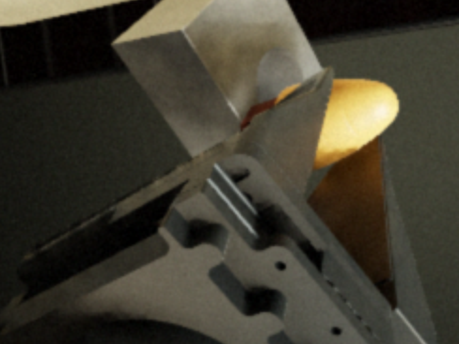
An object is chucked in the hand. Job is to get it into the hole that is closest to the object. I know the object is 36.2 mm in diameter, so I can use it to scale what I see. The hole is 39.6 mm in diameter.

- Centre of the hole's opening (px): [281, 85]
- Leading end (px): [264, 138]
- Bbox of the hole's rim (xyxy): [256, 47, 304, 125]
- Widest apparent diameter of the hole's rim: 79 px
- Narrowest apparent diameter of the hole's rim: 48 px
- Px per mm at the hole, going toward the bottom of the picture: 2.0
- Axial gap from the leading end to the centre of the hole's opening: 3 mm
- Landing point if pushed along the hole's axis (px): [259, 138]

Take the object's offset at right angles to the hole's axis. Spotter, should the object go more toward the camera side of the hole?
No

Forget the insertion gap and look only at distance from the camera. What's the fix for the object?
Move it away from the camera.

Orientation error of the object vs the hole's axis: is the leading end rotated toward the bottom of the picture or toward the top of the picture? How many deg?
Down, 13 degrees

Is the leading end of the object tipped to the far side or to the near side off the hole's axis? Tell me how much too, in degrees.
Far side, 4 degrees
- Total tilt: 14 degrees
